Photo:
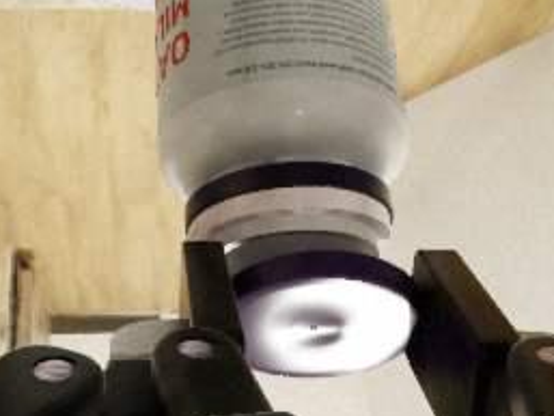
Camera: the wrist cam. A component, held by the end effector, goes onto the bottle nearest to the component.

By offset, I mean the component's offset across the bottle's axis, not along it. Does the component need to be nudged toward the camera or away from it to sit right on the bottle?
Toward it
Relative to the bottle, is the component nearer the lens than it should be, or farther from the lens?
Farther
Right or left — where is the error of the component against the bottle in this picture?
Right
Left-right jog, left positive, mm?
3.5 mm
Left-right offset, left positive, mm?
-3.5 mm
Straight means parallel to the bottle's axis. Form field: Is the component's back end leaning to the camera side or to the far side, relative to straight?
The back end leans 12° to the camera side.
